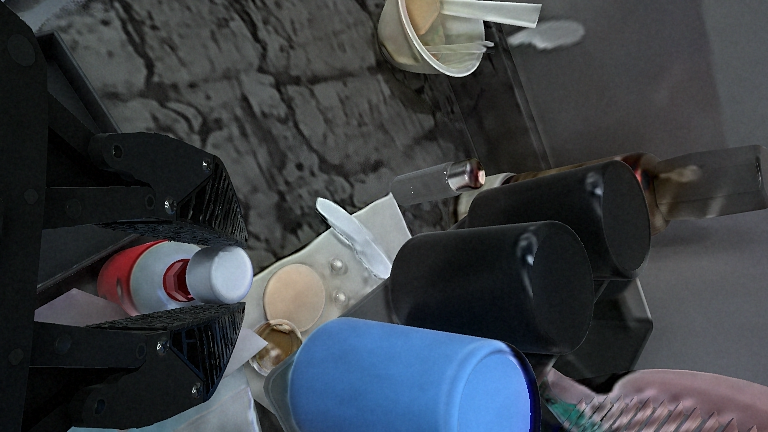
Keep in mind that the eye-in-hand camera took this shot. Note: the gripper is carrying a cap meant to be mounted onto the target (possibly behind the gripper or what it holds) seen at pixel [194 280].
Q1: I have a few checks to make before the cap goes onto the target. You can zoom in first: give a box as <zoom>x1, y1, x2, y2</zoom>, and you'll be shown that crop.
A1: <zoom>140, 230, 250, 340</zoom>
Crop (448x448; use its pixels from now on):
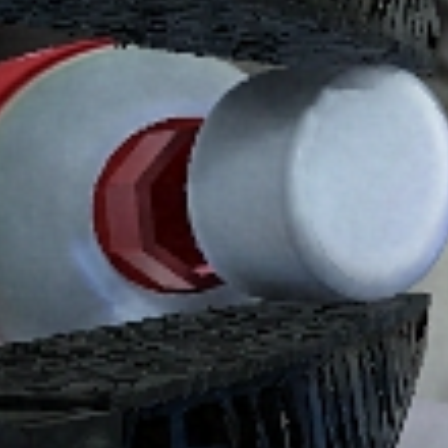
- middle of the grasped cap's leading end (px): (274, 183)
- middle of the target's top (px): (221, 203)
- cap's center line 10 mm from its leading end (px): (349, 181)
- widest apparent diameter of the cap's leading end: 232 px
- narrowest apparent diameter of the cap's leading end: 179 px
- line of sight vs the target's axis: 18°
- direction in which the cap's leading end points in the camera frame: [-0.90, 0.07, 0.43]
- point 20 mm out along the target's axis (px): (289, 200)
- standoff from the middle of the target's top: 16 mm
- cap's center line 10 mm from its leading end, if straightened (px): (311, 181)
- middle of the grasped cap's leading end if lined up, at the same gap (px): (274, 201)
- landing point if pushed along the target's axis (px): (221, 187)
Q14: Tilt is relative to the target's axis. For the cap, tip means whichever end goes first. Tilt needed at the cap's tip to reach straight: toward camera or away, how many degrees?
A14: Away, 24°
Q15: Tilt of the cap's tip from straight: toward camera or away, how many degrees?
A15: Toward, 24°
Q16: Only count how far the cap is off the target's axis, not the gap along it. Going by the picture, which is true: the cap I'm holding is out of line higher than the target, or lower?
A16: higher
